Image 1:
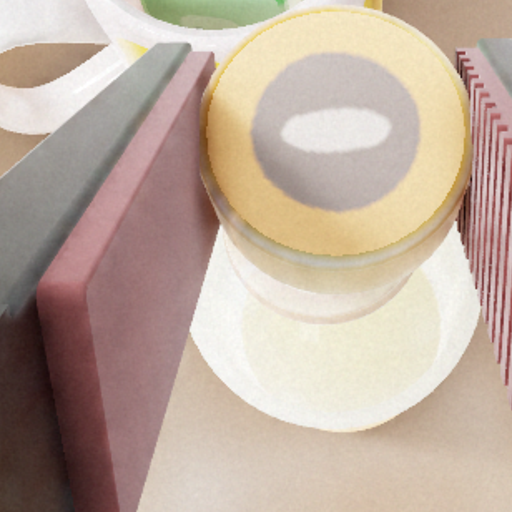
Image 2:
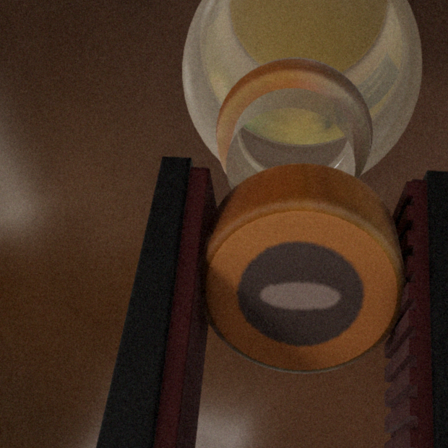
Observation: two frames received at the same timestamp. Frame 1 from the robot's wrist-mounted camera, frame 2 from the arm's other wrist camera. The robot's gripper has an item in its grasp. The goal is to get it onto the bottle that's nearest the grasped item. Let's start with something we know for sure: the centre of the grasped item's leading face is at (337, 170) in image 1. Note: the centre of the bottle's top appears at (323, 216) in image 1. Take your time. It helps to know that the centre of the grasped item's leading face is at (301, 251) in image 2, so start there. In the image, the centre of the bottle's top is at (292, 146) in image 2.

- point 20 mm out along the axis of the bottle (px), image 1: (317, 183)
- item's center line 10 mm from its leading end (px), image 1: (336, 141)
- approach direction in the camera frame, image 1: [-0.01, 0.16, 0.99]
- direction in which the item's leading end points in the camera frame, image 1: [-0.03, 0.20, 0.98]
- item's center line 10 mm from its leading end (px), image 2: (300, 283)
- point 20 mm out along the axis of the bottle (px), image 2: (287, 189)
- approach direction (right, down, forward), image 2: [0.11, -0.52, 0.84]
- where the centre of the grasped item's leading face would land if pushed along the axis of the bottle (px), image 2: (306, 160)
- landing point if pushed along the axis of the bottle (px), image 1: (343, 234)
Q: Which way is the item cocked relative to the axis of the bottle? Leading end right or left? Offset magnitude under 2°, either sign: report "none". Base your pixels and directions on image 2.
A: none
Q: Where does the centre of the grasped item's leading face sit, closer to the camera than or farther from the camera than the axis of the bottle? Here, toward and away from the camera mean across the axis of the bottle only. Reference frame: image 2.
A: farther
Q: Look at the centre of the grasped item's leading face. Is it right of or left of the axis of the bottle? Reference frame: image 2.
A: right
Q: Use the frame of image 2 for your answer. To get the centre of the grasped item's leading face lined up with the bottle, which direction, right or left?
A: left
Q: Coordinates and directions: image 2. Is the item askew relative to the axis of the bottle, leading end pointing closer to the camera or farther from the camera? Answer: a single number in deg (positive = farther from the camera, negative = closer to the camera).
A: 2
